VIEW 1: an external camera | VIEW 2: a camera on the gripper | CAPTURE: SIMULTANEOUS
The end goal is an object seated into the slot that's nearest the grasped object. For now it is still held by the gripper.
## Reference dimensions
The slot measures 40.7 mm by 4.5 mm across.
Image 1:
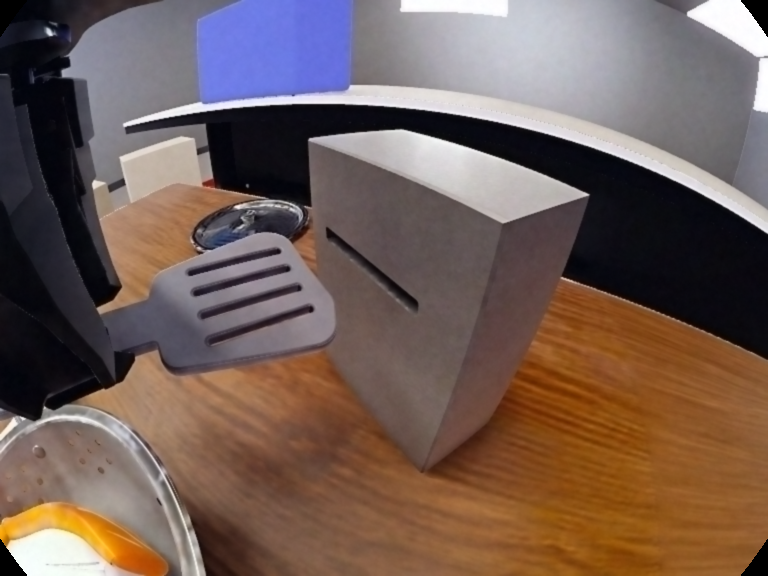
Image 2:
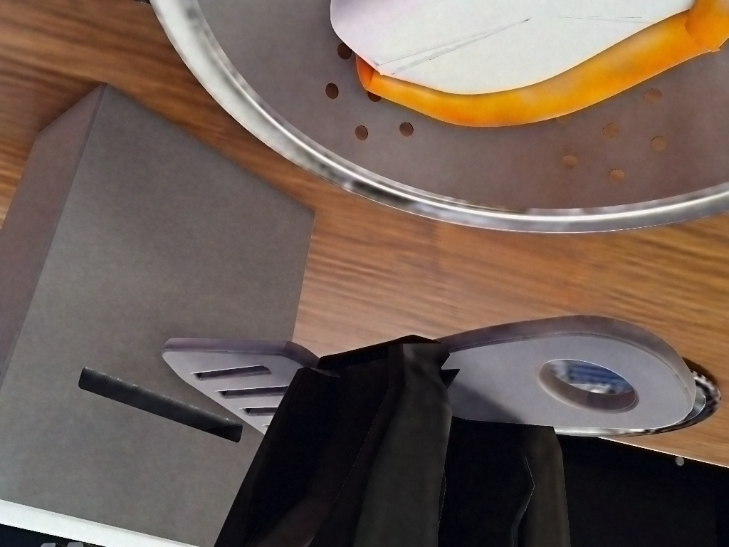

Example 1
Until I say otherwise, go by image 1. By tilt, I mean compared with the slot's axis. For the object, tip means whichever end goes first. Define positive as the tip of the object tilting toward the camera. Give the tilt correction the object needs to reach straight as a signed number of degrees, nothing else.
4
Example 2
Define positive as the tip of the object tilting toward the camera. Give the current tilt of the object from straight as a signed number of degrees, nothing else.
-4
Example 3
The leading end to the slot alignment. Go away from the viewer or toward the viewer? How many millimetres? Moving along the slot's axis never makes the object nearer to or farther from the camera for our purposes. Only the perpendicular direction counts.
5.9 mm toward
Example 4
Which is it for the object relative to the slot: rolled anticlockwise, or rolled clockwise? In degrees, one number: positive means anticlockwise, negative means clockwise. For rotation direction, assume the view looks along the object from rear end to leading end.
-13
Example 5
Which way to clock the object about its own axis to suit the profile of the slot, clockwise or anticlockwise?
anticlockwise
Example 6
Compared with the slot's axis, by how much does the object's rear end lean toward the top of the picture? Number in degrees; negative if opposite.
4
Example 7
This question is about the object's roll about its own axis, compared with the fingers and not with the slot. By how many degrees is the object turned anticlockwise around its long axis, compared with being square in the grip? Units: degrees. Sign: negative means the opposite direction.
-9
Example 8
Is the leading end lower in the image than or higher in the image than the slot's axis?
higher
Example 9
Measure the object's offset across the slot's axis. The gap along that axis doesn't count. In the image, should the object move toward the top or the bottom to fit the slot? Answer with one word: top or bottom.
bottom
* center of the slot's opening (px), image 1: (363, 264)
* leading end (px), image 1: (315, 275)
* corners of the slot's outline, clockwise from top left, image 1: (325, 225), (419, 302), (416, 318), (326, 239)
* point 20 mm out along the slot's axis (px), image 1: (287, 291)
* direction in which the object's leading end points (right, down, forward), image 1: [0.79, -0.26, 0.55]
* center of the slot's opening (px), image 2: (166, 407)
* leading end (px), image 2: (219, 398)
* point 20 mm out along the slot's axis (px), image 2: (222, 395)
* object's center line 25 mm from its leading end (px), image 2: (293, 393)
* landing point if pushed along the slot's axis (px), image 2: (190, 404)
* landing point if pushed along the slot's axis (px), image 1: (352, 262)
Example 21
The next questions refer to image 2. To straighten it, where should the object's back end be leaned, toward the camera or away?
It should be leaned away from the camera.
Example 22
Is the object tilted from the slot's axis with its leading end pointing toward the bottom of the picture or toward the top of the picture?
up
